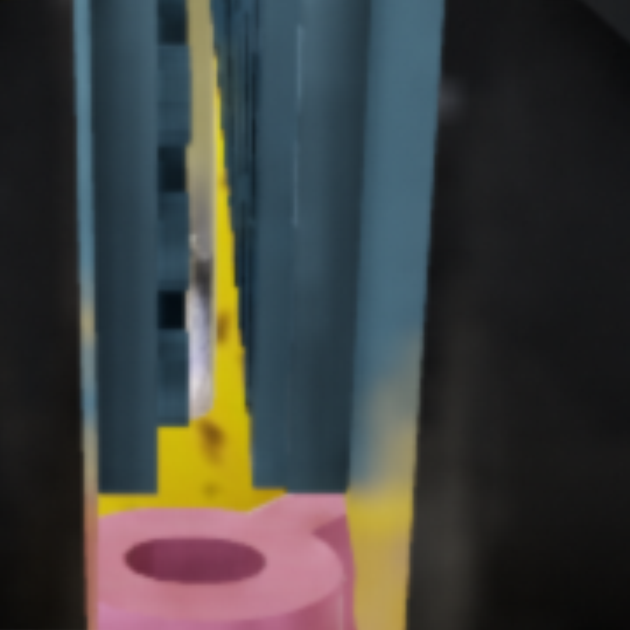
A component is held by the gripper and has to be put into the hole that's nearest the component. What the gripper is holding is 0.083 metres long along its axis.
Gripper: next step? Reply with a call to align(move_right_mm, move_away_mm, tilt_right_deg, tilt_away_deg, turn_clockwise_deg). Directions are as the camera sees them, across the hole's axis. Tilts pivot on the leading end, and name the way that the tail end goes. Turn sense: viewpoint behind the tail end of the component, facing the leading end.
align(0.7, -3.8, 0, 16, 0)
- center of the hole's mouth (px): [194, 559]
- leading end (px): [188, 408]
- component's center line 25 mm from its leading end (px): [194, 62]
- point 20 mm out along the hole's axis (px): [202, 259]
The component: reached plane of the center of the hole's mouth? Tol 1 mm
no
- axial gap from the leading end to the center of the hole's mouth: 9.0 mm
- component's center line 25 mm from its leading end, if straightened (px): [197, 32]
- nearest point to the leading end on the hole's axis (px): [198, 427]
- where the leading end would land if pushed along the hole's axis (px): [184, 537]
